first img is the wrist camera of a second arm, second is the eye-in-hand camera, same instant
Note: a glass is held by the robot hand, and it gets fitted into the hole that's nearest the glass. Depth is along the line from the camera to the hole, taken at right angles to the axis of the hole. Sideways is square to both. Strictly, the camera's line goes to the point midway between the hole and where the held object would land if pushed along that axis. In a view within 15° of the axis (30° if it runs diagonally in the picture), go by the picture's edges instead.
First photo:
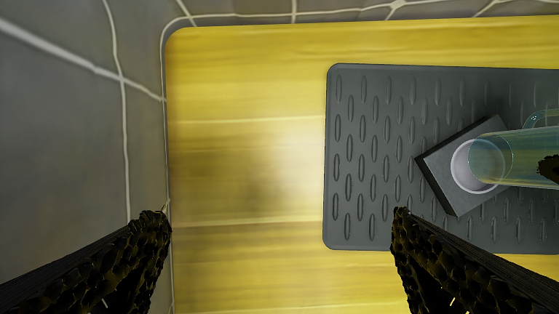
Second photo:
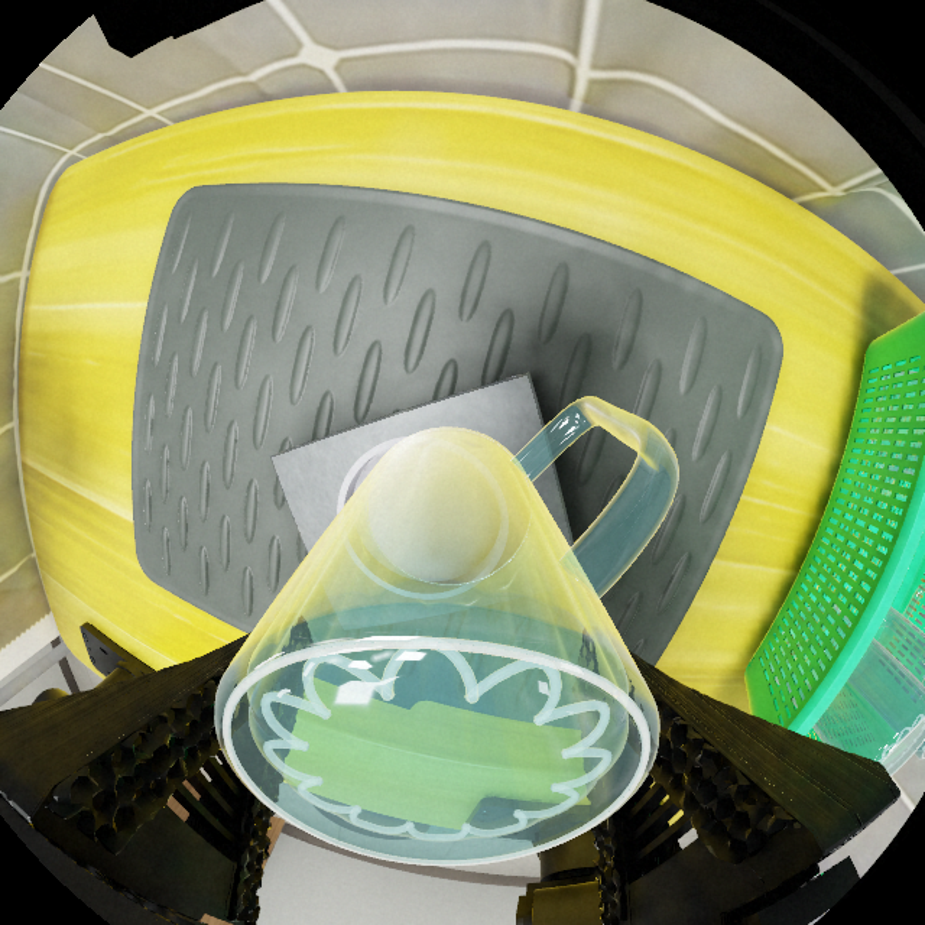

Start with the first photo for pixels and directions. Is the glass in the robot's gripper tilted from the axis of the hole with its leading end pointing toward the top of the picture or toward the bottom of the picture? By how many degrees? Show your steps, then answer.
Leading end at (490, 158)
50 mm back along its center line: (528, 157)
If it were straight, that would be at (524, 158)
The difference has a component of 0.8 px toward the top of the picture
At about 0.78 px/mm, that's 0.8 / 0.78 = 1.0 mm
Its rear end leans asin(1.0 / 50) = 1° that way, so its leading end points toward the bottom of the picture
=> 1° down
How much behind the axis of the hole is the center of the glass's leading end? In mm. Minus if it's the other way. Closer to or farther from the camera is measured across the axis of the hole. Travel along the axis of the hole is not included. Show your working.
The first photo: leading end at (490, 158), hole at (478, 166)
The second photo: leading end at (448, 512), hole at (419, 523)
Let g be the gap along the axis, d the offset away from the first photo's camera, and s the offset downward in the first photo
s ≈ -12.6 mm
In the first photo it looks 13.7 mm out along the axis: 0.64 g + 0.77 d + 0.02 s = 13.7
In the second photo it looks 9.0 mm across the axis (right is positive): 0.98 d + 0.21 s = 9.0
Solving: g = 7.5 mm, d = 11.9 mm
=> 11.9
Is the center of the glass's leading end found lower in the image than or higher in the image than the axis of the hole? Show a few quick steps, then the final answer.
Leading end at (490, 158), hole at (478, 166)
Gap along the axis ≈ 7.4 mm
Pushed straight in, it lands at (486, 158)
Its miss has a component of 8.3 px toward the top of the picture
Scale that way ≈ 0.66 px/mm
Offset = 8.3 / 0.66 = 12.6 mm
=> Higher
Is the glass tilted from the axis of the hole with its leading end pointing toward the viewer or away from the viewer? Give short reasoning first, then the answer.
If it were straight, the glass would be seen about 41° from end-on
It's seen about 47° from end-on
Its rear end leans 47 - 41 = 6° away from the viewer, so its leading end points toward the viewer
=> Toward
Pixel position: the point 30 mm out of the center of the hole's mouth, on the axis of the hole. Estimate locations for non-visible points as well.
(495, 167)
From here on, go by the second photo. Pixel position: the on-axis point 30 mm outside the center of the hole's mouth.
(405, 550)
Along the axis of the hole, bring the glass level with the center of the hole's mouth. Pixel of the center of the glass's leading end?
(450, 506)
